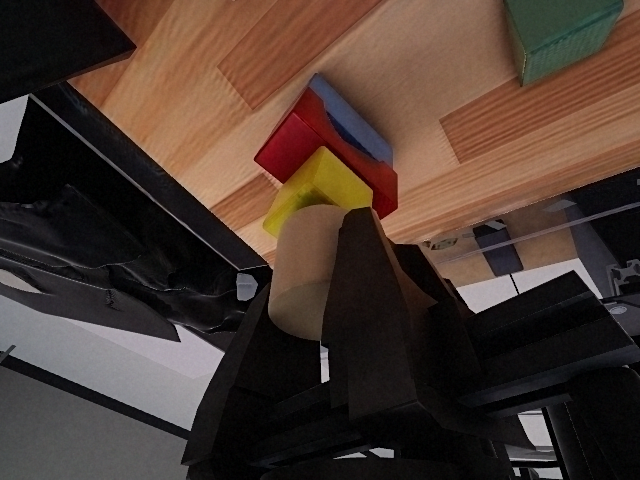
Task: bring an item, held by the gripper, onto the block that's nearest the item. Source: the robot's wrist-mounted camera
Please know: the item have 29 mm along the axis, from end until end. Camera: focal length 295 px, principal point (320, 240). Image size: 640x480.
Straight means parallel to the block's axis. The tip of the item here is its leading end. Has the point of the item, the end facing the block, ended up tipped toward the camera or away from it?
Away from it
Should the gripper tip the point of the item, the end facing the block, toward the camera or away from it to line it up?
Toward the camera
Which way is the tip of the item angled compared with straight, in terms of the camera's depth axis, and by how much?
Away from the camera, 3°
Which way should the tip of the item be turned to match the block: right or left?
Right
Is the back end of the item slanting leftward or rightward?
It slants rightward.
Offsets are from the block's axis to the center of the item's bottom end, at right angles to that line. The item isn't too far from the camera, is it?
No, it isn't.
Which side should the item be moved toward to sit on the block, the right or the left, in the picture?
left
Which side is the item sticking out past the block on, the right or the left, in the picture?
right
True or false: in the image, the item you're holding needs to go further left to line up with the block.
True
